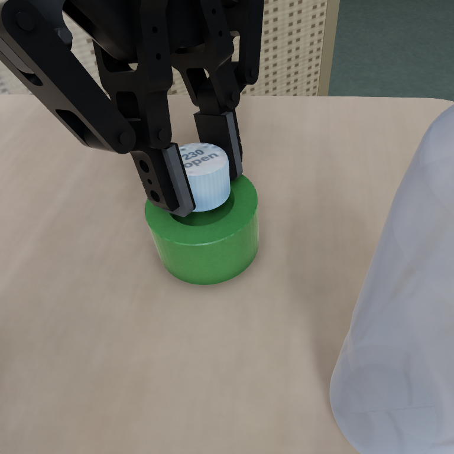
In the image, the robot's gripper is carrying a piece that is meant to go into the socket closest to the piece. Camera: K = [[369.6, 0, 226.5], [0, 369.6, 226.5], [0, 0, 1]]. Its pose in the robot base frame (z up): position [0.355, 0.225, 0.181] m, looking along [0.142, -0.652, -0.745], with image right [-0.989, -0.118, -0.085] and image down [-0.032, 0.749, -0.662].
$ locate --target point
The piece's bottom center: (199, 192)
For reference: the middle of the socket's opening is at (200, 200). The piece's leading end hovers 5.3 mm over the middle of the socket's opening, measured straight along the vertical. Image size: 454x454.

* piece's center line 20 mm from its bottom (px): (197, 161)
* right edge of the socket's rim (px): (234, 194)
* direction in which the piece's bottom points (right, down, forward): [0.02, 0.73, 0.68]
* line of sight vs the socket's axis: 46.5°
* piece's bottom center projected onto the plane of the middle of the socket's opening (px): (201, 199)

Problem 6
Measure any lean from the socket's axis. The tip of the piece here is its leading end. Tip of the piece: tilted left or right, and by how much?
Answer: Left by 4.6°

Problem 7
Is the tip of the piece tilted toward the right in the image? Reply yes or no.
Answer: no

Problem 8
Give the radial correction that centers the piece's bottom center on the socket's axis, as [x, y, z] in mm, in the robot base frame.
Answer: [0.0, 1.0, 0.0]

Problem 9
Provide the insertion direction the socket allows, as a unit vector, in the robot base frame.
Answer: [0.00, 0.00, -1.00]

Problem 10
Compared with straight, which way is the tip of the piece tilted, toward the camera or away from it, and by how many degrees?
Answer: Toward the camera, 4.8°

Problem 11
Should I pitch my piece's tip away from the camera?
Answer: Yes.

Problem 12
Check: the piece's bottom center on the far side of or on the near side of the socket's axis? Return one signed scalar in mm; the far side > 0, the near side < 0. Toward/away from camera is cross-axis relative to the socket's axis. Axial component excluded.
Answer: 1

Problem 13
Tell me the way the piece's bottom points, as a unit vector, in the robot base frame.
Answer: [0.05, 0.10, -0.99]

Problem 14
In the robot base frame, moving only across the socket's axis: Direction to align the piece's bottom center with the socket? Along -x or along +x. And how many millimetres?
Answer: 0 mm
